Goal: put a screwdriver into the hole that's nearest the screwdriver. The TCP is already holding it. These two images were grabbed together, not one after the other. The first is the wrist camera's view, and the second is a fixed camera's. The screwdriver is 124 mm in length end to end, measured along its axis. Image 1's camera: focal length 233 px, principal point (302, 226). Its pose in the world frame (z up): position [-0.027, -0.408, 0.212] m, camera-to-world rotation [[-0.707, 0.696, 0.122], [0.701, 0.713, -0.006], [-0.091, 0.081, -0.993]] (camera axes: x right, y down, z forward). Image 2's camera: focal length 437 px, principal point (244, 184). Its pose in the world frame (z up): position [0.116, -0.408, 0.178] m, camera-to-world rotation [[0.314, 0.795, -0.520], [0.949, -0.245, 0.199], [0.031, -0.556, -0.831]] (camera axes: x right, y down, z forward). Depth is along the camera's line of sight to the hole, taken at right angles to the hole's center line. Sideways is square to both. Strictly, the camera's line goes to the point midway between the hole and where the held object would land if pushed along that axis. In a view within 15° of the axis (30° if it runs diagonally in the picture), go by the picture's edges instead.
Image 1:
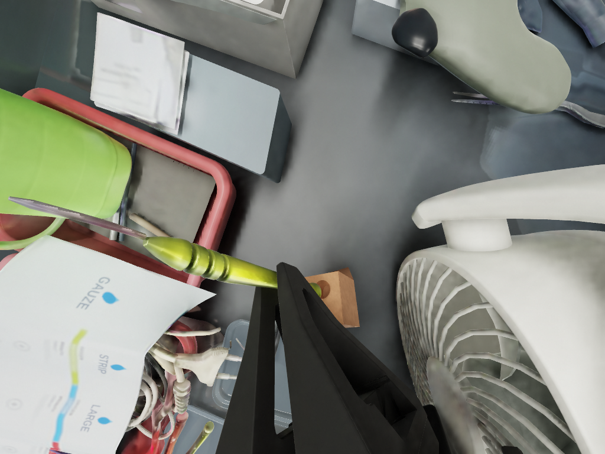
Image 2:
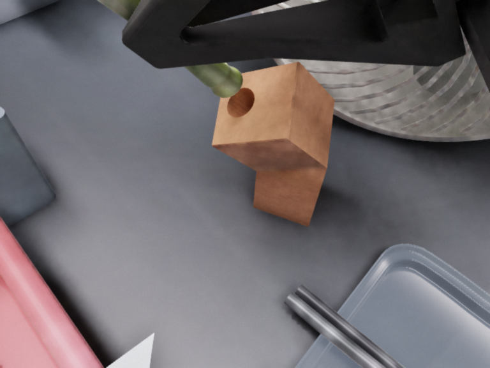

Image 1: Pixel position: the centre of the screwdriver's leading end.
(314, 293)

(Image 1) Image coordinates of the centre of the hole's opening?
(321, 289)

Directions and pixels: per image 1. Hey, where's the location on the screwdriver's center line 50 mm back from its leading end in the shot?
(260, 278)

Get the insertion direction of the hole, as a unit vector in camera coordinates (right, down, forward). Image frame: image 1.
[0.51, 0.38, 0.77]

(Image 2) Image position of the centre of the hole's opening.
(240, 102)

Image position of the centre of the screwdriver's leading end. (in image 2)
(231, 85)

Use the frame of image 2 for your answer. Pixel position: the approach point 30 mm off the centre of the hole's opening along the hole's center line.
(184, 60)

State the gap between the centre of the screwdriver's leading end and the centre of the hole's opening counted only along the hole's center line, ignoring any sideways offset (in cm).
1.15 cm

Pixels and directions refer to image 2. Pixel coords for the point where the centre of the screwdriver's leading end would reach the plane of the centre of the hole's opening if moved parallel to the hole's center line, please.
(250, 100)

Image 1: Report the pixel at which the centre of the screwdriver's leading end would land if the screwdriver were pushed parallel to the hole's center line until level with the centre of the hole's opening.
(322, 296)

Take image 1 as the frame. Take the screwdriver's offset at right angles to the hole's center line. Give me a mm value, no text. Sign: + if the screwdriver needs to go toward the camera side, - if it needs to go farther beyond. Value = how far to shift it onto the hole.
-2.1

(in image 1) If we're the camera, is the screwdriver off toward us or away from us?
toward us

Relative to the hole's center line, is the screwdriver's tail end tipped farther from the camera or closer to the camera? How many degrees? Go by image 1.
0°

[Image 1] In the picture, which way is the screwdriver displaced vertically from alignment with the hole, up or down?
Down
